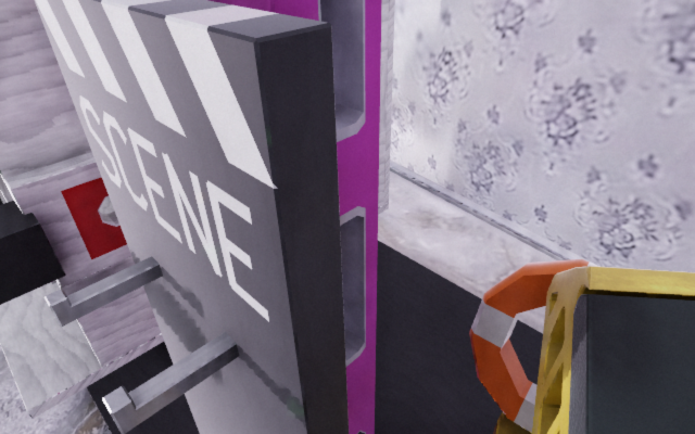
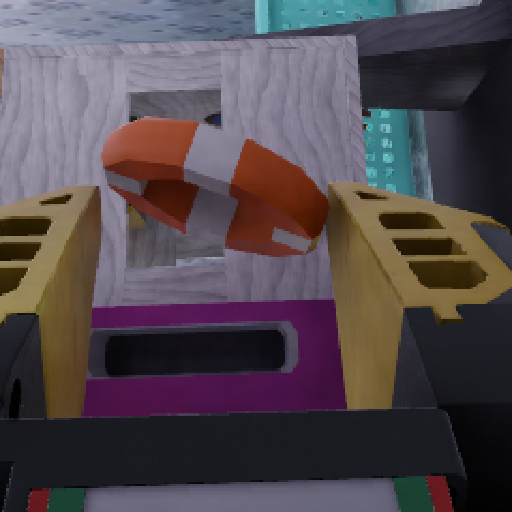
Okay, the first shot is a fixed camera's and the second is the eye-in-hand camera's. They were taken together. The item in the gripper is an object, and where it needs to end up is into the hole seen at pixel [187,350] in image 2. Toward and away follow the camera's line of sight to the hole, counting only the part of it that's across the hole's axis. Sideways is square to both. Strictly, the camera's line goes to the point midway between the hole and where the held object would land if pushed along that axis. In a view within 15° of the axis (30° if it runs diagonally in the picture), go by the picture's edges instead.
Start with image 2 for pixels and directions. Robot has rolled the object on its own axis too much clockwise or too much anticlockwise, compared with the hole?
clockwise
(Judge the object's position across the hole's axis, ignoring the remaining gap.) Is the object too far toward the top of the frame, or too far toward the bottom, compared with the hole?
Too far toward the top
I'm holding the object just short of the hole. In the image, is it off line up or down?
up
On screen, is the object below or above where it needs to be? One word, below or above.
above
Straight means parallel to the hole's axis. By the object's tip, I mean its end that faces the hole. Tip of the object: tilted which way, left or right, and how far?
3° to the left
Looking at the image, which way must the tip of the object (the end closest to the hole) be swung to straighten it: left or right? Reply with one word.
right
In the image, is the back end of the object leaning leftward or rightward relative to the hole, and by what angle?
Rightward, 3°
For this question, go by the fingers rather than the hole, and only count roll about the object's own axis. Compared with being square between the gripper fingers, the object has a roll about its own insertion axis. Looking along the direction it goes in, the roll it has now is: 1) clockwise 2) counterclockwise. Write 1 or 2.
1
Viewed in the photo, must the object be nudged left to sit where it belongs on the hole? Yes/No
Yes
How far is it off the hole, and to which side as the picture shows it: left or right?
6 mm to the right
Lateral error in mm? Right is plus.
6 mm
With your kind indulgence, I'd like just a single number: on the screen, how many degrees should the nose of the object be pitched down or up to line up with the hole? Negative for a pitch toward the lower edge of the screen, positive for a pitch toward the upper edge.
+7°
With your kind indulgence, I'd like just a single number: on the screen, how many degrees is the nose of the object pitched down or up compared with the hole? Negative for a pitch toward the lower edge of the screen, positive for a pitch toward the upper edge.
-7°
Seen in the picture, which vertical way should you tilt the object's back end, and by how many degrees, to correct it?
Down, 7°
